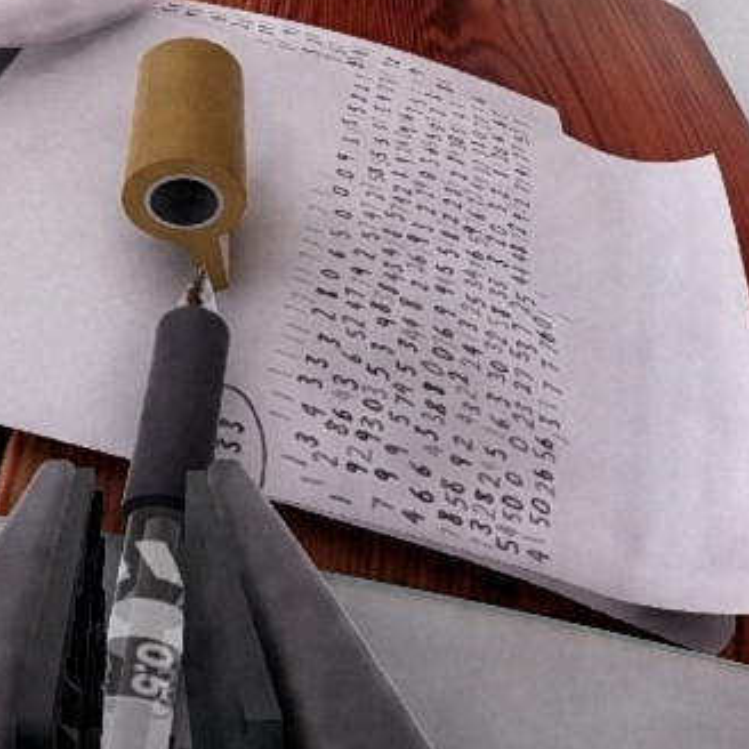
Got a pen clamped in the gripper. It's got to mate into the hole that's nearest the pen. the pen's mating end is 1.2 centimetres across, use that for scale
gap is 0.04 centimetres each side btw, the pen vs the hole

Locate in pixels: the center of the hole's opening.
(184, 202)
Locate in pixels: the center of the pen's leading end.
(203, 266)
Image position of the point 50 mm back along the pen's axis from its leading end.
(166, 503)
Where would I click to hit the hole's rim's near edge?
(184, 178)
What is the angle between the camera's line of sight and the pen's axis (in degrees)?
40 deg
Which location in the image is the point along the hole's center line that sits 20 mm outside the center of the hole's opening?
(180, 281)
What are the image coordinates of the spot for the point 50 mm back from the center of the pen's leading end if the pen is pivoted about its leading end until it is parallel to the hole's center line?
(193, 529)
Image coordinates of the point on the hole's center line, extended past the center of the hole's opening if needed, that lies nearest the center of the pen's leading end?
(181, 264)
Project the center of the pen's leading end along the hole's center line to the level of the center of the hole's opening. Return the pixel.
(205, 204)
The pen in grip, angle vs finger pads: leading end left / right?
right
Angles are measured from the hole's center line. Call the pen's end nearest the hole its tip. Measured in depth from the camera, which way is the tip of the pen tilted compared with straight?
Away from the camera
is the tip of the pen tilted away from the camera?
yes
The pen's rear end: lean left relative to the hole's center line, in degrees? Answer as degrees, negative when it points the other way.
5
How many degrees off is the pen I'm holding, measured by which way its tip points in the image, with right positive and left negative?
5°
